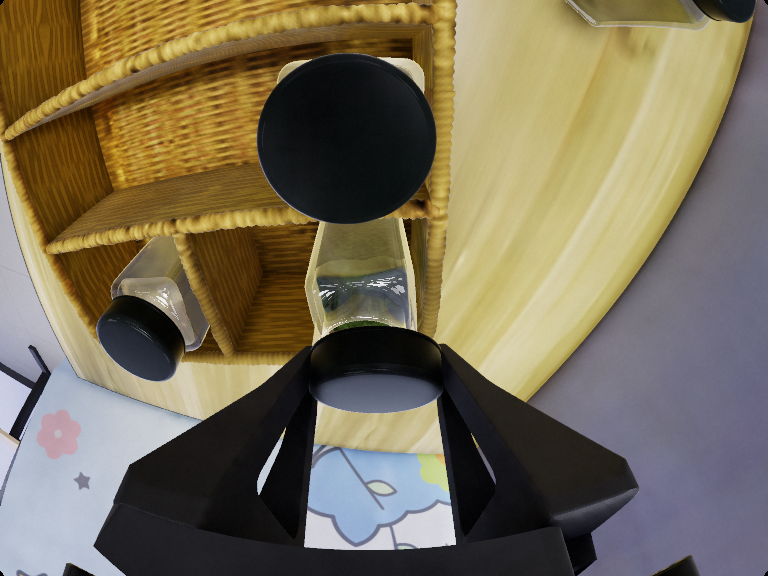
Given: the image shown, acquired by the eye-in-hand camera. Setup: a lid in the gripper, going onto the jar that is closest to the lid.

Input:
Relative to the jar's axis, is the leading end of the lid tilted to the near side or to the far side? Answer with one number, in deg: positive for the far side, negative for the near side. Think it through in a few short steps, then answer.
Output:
If it were straight, the lid would be seen about 50° from end-on
It's seen about 65° from end-on
Its tail end leans 65 - 50 = 15° to the far side, so its leading end points to the near side
=> -15

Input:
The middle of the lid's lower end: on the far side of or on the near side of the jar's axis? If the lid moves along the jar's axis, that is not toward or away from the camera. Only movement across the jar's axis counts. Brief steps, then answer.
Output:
Leading end at (376,358), jar at (364,354)
Gap along the axis ≈ 5.9 mm
Pushed straight on, it lands at (375,345)
Its miss has a component of 9.4 px to the near side
Scale that way ≈ 1.88 px/mm
Offset = 9.4 / 1.88 = 5.0 mm
=> Near side

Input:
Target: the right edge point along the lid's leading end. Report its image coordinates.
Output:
(440,357)

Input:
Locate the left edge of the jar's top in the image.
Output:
(311,354)

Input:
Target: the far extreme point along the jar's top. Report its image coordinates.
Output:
(365,385)

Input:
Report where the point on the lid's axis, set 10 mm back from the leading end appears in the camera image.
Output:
(376,386)

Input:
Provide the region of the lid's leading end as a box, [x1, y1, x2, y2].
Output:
[310, 324, 441, 381]

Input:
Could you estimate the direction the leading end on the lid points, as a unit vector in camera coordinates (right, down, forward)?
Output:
[-0.02, -0.79, 0.61]

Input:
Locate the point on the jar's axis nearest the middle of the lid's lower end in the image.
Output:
(364,367)

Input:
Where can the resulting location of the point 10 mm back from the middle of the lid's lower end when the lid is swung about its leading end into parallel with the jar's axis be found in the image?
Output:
(376,382)
